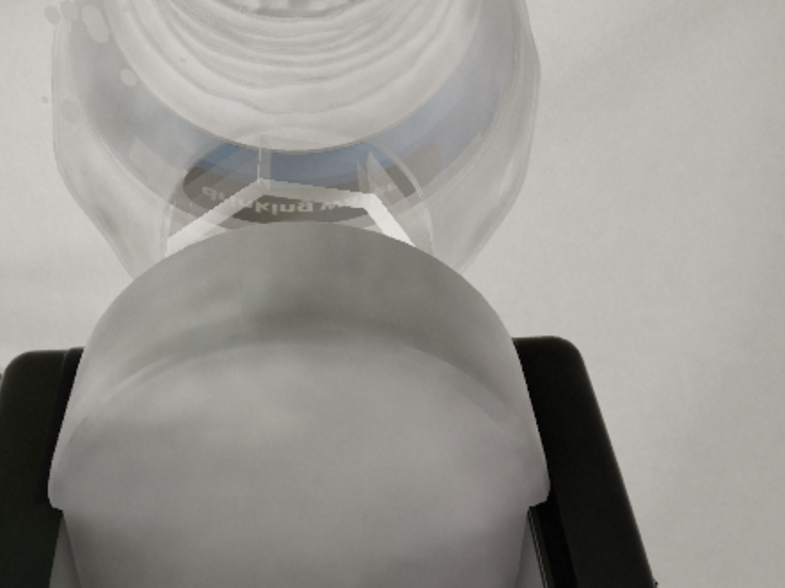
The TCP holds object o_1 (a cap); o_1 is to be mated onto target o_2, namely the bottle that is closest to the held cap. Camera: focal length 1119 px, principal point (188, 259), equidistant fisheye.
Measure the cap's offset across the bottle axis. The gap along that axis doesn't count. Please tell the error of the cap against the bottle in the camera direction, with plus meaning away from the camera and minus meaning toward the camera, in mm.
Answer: -5 mm
